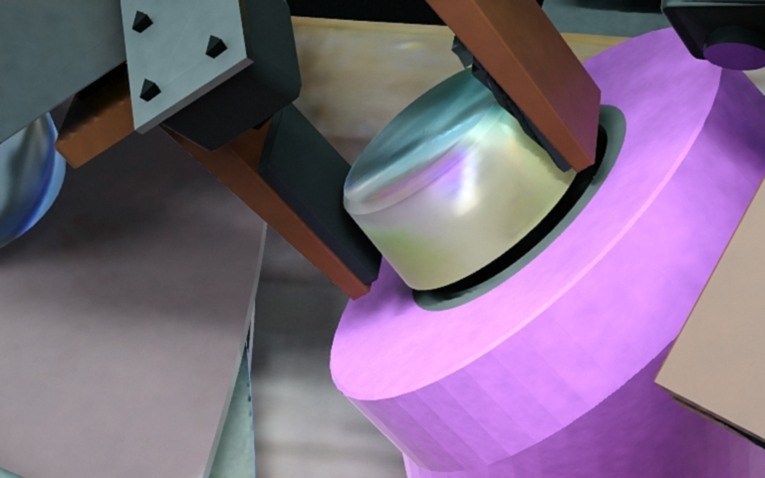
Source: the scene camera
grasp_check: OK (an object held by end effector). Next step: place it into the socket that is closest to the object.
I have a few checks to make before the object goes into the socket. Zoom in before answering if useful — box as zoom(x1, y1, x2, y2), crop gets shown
zoom(330, 40, 700, 410)
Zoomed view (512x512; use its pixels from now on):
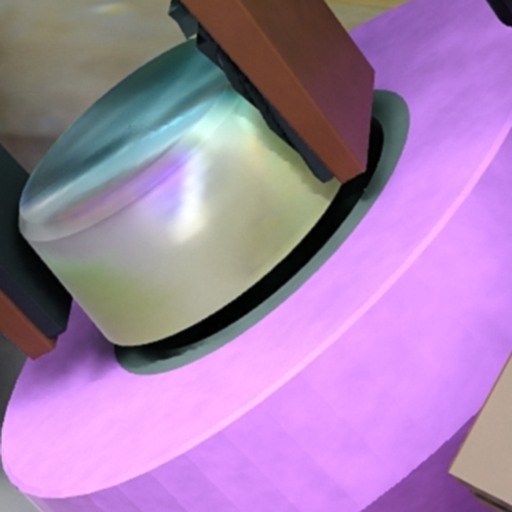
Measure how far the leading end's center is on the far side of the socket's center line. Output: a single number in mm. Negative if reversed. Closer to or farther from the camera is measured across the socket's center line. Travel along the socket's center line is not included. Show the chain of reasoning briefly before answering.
Leading end at (224, 236), socket at (259, 229)
Gap along the axis ≈ 3.5 mm
Pushed straight in, it lands at (239, 252)
Its miss has a component of 2.7 px closer to the camera
Scale that way ≈ 2.18 px/mm
Offset = 2.7 / 2.18 = 1.2 mm
Answer: -1.2
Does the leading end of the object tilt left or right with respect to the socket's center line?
left
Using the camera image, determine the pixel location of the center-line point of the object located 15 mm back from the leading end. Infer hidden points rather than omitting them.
(163, 163)
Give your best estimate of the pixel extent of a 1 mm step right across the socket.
6.6
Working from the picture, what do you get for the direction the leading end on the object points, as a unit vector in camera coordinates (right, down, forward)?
[0.61, 0.73, 0.31]
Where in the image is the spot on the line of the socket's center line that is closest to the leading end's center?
(244, 214)
